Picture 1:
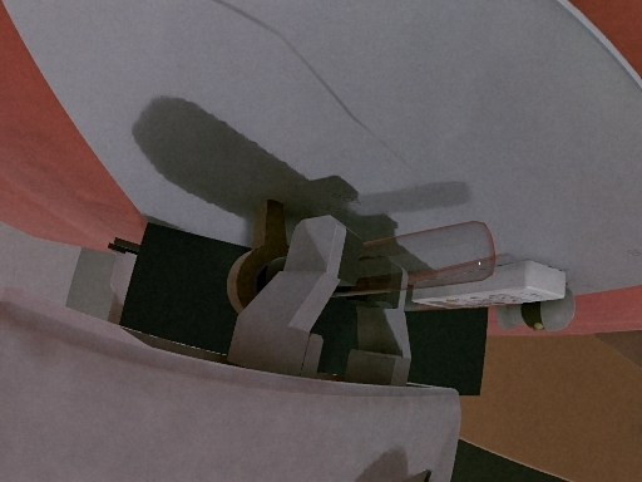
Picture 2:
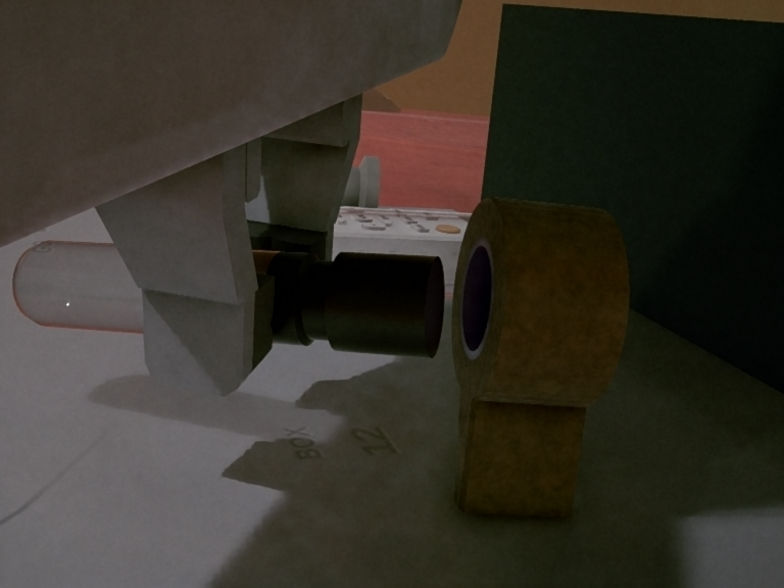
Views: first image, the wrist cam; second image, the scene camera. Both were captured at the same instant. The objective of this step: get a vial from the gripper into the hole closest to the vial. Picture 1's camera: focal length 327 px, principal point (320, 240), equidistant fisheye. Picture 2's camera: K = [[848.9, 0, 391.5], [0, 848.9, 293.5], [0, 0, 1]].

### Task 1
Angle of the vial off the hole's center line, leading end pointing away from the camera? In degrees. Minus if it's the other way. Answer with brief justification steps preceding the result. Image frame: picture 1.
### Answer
If it were straight, the vial would be seen about 21° from end-on
It's seen about 44° from end-on
Its back end leans 44 - 21 = 23° further from the camera, so its leading end points nearer to the camera
Answer: -23
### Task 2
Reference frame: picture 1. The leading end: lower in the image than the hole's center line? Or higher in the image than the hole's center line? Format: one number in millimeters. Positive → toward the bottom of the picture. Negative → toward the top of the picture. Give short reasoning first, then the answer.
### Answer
Leading end at (282, 279), hole at (277, 285)
Gap along the axis ≈ 7.6 mm
Pushed straight in, it lands at (276, 280)
Its miss has a component of 5.1 px toward the top of the picture
Scale that way ≈ 2.27 px/mm
Offset = 5.1 / 2.27 = 2.2 mm
Answer: -2.2
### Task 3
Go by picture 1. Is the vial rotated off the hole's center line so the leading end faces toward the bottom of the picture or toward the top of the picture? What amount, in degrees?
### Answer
Down, 1°
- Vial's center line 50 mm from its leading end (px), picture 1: (389, 264)
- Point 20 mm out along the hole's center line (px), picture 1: (295, 284)
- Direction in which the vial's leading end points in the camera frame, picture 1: [-0.77, 0.17, 0.62]
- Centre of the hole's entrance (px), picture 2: (476, 298)
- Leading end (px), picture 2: (435, 307)
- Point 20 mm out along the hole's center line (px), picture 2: (368, 289)
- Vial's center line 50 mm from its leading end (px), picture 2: (184, 291)
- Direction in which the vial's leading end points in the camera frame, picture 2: [0.97, 0.06, -0.24]
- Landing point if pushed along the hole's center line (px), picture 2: (475, 310)
